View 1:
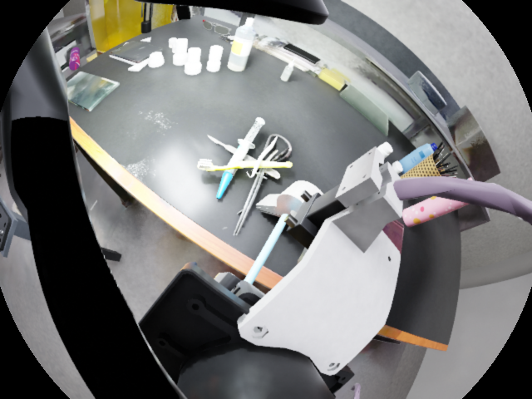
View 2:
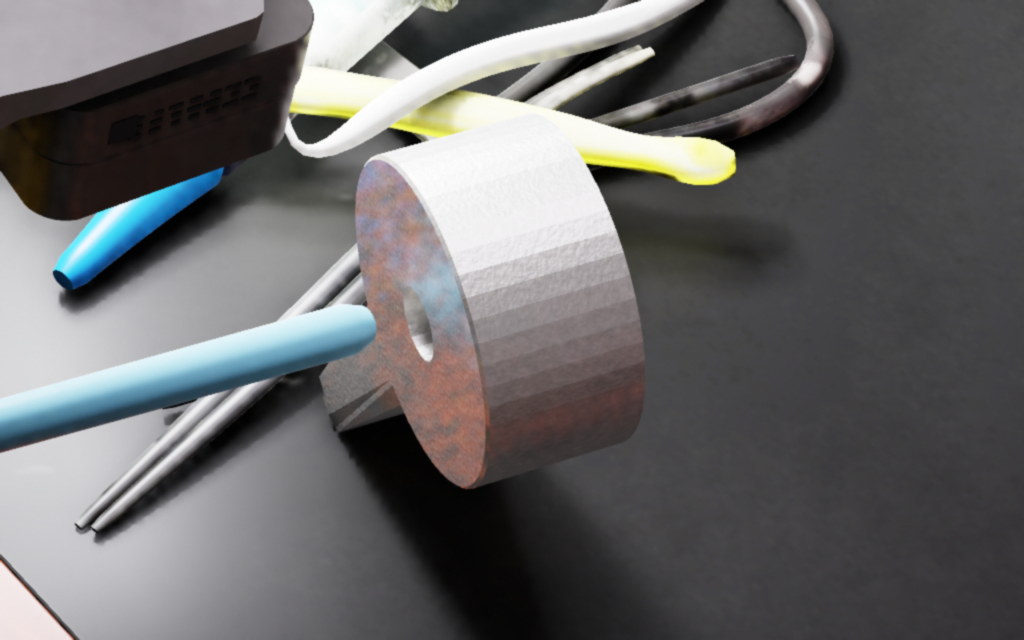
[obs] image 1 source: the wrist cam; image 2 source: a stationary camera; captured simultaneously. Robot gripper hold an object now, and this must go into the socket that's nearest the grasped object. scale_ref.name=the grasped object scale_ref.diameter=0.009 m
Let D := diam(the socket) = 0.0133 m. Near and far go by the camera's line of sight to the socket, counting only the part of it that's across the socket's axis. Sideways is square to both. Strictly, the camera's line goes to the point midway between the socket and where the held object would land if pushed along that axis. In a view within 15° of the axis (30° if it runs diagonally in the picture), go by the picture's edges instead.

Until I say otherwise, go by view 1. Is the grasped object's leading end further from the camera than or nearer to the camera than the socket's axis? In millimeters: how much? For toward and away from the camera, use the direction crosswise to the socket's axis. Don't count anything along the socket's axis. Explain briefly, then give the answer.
View 1: leading end at (285, 215), socket at (294, 215)
View 2: leading end at (364, 325), socket at (418, 323)
Let g be the gap along the axis, d the offset away from view 1's camera, and s the offset downward in view 1
s ≈ -6.7 mm
In view 1 it looks 8.2 mm out along the axis: 0.86 g + 0.51 d + 0.01 s = 8.2
In view 2 it looks -2.4 mm across the axis (down is positive): 0.66 d + 0.75 s = -2.4
Solving: g = 7.3 mm, d = 4.0 mm
Answer: 4.0 mm further
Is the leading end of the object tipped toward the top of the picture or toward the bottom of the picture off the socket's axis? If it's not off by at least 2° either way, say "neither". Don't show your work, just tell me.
Up
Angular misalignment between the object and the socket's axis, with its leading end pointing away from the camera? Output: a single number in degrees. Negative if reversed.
16
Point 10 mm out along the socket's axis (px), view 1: (289, 220)
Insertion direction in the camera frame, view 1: [0.69, -0.56, 0.46]
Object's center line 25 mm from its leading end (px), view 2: (247, 357)
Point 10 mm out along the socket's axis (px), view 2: (363, 339)
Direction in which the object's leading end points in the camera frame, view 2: [0.75, -0.21, 0.62]
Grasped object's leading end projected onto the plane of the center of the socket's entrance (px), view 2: (403, 313)
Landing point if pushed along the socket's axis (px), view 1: (289, 212)
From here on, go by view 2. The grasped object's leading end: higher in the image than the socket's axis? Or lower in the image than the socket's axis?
Higher
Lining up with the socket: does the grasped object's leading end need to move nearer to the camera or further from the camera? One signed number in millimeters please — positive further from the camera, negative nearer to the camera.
-7.4
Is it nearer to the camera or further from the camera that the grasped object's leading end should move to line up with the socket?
Nearer
